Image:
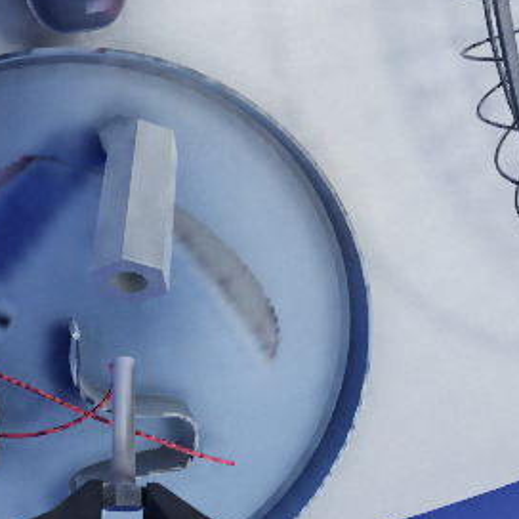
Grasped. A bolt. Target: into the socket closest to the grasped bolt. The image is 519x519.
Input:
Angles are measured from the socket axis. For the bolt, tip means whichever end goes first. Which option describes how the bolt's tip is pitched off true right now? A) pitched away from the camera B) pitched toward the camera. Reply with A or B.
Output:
B
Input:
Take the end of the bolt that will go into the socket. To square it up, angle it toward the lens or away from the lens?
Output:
Away from the lens
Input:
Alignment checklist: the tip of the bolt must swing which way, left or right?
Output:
right
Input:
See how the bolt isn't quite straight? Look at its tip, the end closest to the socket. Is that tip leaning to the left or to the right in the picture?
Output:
Left
